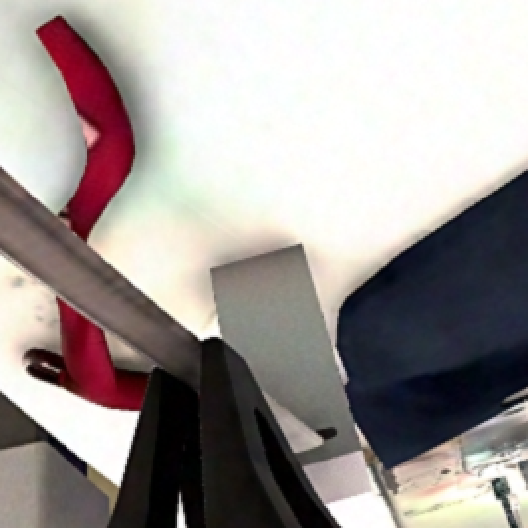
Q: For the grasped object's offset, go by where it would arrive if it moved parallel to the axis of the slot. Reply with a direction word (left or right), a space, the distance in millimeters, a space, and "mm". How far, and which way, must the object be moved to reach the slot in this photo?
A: right 4.2 mm
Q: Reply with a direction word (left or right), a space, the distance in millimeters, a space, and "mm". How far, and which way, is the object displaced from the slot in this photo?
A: left 4.2 mm
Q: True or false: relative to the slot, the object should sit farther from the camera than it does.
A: True
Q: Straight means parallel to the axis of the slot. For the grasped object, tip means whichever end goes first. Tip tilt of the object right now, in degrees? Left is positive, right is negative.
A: -12°
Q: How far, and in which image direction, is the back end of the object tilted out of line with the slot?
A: 12° to the left
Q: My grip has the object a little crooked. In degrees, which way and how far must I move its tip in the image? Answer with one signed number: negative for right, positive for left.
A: 12°
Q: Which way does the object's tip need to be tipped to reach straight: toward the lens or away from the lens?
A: Toward the lens, by 8°.
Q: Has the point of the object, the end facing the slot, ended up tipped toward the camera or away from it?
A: Away from it
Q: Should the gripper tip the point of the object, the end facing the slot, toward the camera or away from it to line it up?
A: Toward the camera
